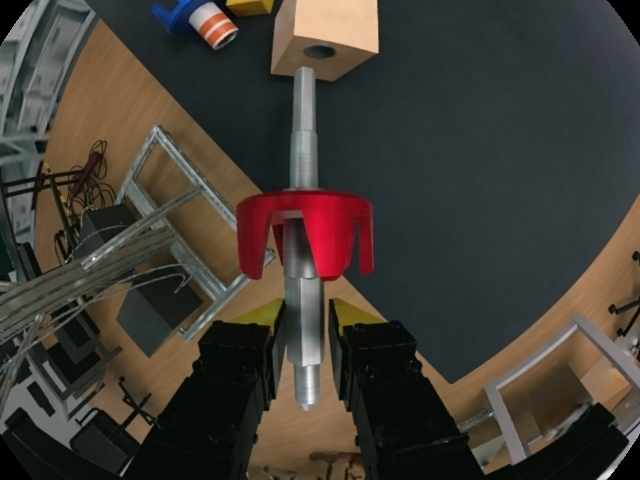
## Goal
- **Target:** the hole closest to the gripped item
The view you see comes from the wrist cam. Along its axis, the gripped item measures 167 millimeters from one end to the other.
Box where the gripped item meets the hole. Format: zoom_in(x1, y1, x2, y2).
zoom_in(230, 40, 350, 160)
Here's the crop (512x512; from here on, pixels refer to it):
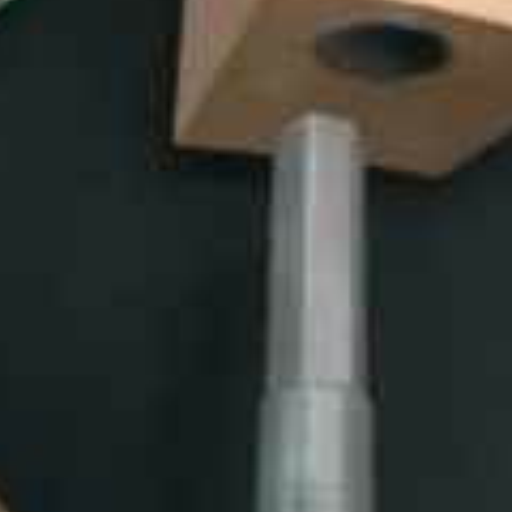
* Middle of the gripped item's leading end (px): [319, 135]
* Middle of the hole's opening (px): [384, 52]
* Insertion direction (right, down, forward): [0.03, -0.96, -0.27]
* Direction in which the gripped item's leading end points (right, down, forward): [-0.01, -1.00, 0.02]
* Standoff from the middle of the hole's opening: 11.9 mm
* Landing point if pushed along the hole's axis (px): [323, 51]
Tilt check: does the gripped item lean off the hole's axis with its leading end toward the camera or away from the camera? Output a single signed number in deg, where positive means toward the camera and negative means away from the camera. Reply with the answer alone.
-17.5
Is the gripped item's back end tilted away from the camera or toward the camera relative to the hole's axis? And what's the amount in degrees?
Toward, 17.5°
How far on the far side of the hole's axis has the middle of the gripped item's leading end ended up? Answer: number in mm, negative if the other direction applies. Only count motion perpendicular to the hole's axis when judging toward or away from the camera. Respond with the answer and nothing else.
0.5
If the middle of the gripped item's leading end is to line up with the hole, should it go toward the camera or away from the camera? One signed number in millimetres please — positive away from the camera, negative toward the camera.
-0.5
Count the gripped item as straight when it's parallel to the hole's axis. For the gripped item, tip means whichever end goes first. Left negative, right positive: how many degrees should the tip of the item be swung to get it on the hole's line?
1.6°
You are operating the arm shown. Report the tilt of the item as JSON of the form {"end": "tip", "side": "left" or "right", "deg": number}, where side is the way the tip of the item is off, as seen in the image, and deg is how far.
{"end": "tip", "side": "left", "deg": 1.6}
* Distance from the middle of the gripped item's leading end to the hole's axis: 7.3 mm
